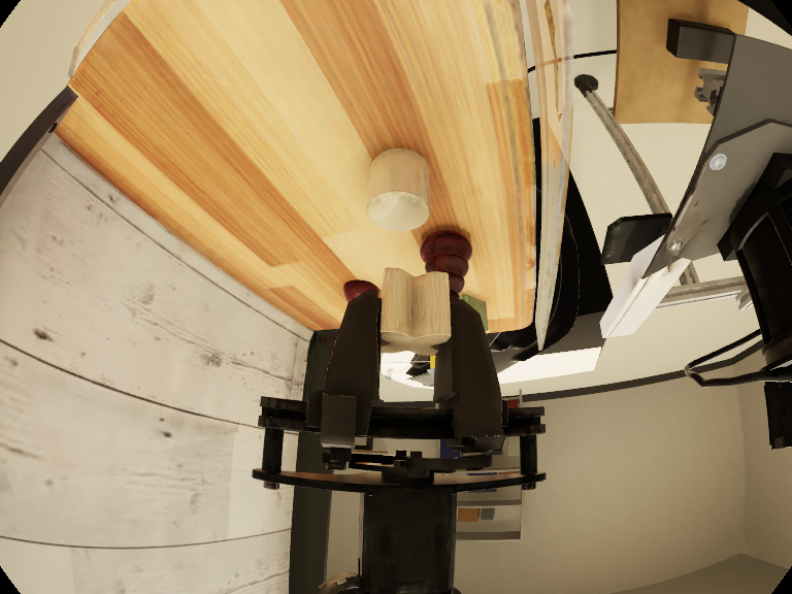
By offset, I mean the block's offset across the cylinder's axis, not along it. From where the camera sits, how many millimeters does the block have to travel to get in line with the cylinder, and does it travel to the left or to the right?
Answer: 6 mm, to the left
